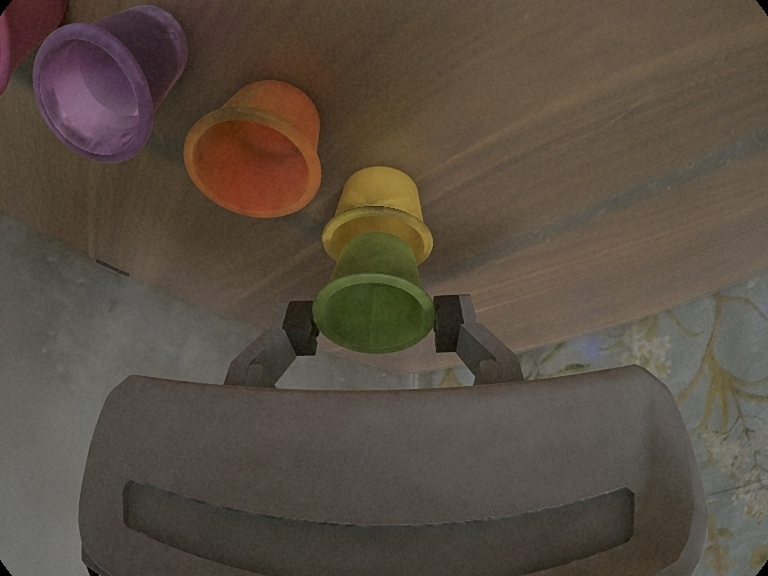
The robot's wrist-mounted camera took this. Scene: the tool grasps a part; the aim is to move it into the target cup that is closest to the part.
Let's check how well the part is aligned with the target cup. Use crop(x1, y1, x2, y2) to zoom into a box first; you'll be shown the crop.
crop(320, 180, 500, 360)
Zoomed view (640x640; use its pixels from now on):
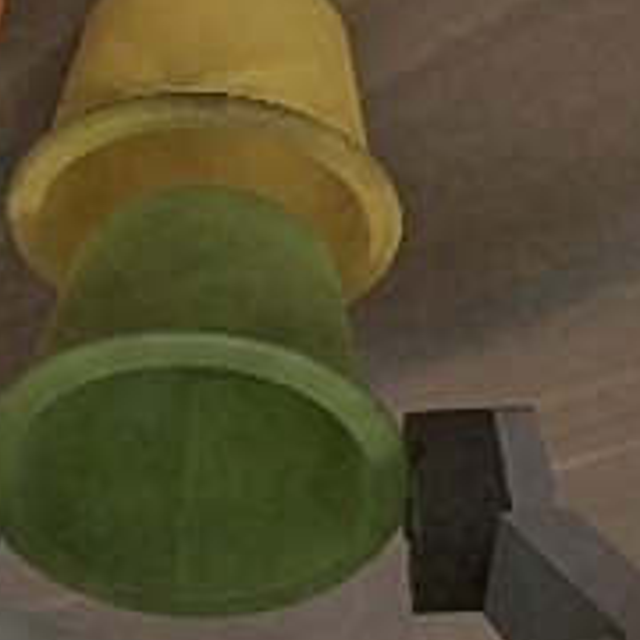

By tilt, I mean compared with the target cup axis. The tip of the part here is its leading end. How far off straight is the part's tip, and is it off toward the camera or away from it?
18°, away from the camera

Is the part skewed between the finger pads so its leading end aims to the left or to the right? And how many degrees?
right, 1°

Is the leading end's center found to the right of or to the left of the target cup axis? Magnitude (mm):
right, 0.6 mm

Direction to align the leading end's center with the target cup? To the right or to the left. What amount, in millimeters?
left, 0.6 mm
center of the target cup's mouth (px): [202, 239]
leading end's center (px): [203, 289]
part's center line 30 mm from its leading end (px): [193, 451]
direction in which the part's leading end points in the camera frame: [0.02, -0.70, 0.72]
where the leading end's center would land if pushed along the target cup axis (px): [207, 238]
